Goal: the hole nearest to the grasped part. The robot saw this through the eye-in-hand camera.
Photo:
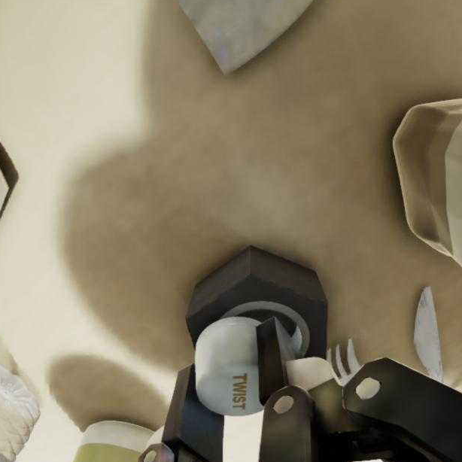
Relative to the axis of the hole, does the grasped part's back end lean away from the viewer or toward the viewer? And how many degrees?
Away, 1°

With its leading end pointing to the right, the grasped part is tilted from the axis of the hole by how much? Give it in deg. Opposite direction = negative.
-5

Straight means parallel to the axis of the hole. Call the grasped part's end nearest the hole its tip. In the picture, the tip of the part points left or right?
left

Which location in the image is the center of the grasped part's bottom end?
(236, 349)

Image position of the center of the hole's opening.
(260, 344)

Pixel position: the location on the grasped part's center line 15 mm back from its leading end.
(238, 378)

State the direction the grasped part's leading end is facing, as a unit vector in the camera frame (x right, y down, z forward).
[-0.10, -0.56, 0.83]

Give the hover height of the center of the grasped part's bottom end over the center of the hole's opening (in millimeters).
2.0 mm

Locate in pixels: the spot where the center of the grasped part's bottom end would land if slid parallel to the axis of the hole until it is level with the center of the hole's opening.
(236, 346)
